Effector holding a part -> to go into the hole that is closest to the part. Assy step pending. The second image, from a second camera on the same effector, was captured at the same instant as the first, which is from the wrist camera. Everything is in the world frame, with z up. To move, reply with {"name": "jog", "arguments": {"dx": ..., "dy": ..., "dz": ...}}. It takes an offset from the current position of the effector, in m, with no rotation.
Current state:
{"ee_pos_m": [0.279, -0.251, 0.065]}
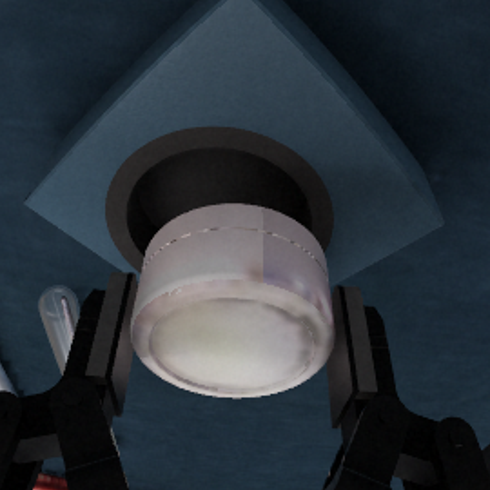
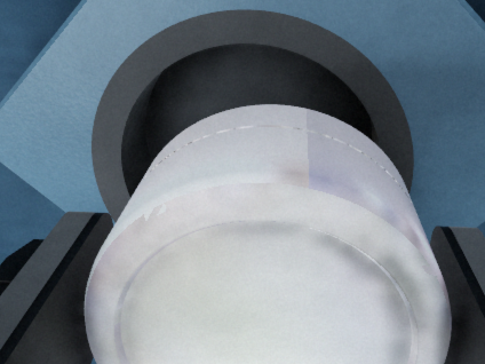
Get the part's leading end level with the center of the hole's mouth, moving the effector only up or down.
{"name": "jog", "arguments": {"dx": 0.000, "dy": 0.000, "dz": -0.015}}
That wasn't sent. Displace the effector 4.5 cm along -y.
{"name": "jog", "arguments": {"dx": 0.000, "dy": -0.045, "dz": 0.000}}
